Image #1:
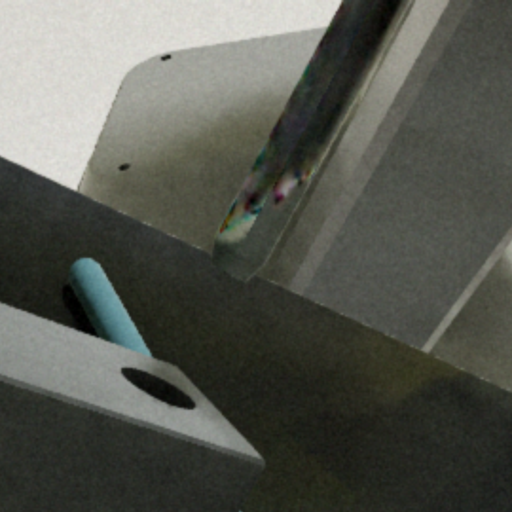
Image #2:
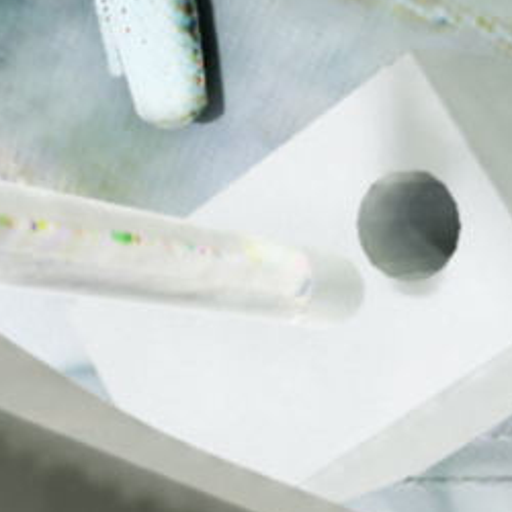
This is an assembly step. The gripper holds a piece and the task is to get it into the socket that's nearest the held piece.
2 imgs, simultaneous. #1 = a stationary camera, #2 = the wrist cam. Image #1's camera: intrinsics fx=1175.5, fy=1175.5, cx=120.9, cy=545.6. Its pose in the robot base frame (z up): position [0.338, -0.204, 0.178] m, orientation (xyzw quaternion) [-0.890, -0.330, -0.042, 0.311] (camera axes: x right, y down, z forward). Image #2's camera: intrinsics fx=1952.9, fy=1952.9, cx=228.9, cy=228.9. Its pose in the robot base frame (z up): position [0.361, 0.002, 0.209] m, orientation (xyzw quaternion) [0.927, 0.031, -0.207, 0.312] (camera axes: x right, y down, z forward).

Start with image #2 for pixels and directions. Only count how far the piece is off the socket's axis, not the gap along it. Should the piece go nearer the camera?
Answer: No

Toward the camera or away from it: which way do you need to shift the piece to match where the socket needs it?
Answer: Away

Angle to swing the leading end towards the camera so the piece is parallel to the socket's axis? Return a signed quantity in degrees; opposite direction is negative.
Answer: 3

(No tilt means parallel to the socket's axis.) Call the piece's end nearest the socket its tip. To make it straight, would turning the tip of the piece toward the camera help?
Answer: Yes

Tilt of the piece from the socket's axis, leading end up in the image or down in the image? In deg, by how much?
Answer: 8° down

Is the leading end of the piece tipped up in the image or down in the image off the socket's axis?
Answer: down
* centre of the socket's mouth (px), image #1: [158, 388]
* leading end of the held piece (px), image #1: [227, 273]
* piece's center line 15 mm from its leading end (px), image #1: [293, 151]
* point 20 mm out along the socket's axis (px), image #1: [234, 238]
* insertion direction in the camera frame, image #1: [-0.43, 0.83, 0.36]
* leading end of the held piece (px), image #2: [340, 291]
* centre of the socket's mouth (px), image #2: [407, 225]
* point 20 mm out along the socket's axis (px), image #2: [309, 233]
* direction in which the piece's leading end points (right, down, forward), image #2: [0.46, 0.10, 0.88]
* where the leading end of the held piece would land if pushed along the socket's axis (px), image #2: [421, 279]
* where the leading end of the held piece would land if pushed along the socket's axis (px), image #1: [162, 401]
